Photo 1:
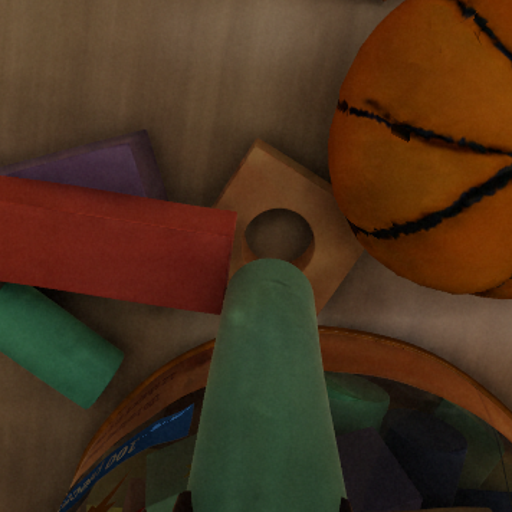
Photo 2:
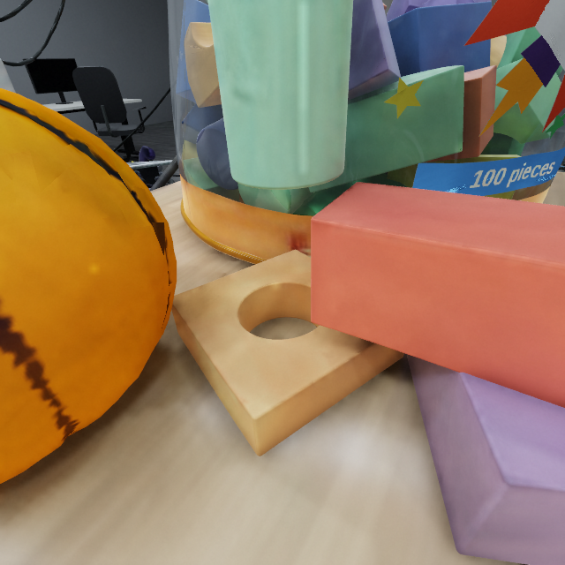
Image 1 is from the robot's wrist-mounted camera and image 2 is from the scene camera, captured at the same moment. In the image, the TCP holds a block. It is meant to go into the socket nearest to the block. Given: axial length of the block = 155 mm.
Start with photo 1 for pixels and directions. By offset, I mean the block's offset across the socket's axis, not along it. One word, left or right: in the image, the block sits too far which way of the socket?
left
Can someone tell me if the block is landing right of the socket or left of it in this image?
It's landing left of it.
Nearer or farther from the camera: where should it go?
nearer
